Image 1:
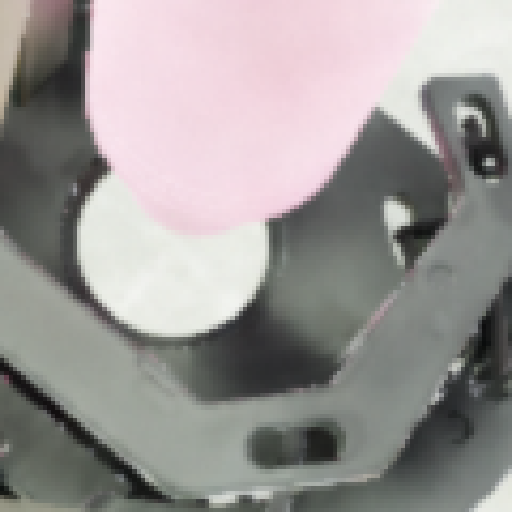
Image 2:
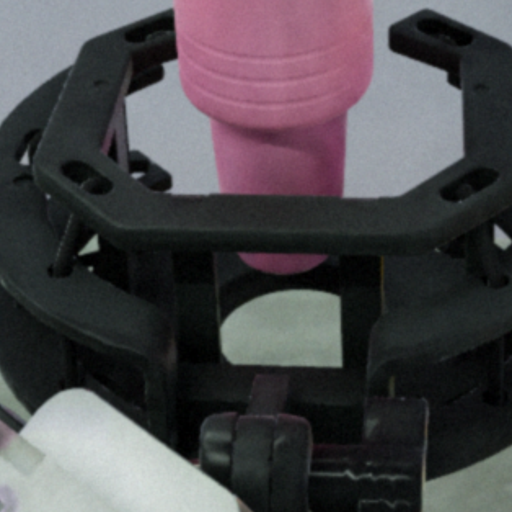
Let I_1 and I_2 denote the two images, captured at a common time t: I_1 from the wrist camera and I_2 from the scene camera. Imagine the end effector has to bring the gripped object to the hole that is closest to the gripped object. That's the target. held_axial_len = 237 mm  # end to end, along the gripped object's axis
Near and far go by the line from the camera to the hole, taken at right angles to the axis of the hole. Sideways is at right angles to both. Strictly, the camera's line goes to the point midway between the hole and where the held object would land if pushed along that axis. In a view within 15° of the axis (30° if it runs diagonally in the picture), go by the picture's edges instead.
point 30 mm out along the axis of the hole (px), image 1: (198, 175)
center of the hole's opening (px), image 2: (295, 317)
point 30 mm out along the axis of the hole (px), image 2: (291, 174)
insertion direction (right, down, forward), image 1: [-0.14, 0.33, 0.94]
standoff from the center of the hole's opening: 11 mm
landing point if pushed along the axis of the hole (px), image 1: (183, 203)
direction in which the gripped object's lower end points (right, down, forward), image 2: [0.08, 0.80, 0.59]
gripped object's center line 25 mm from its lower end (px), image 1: (211, 125)
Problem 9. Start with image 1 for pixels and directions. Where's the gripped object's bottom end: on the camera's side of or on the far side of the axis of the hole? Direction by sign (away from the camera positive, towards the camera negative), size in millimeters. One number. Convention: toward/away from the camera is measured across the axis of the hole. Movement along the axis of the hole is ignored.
5
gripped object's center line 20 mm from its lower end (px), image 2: (280, 154)
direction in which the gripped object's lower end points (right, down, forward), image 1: [-0.12, 0.32, 0.94]
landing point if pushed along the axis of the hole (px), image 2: (286, 300)
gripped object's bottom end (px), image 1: (192, 181)
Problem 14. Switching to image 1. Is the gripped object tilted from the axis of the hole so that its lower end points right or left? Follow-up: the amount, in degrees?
1 degree right
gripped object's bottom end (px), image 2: (284, 249)
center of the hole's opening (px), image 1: (173, 236)
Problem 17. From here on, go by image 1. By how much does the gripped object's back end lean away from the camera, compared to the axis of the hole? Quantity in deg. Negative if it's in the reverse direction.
-1
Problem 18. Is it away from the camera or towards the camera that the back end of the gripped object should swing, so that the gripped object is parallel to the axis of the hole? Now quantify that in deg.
1 degree away
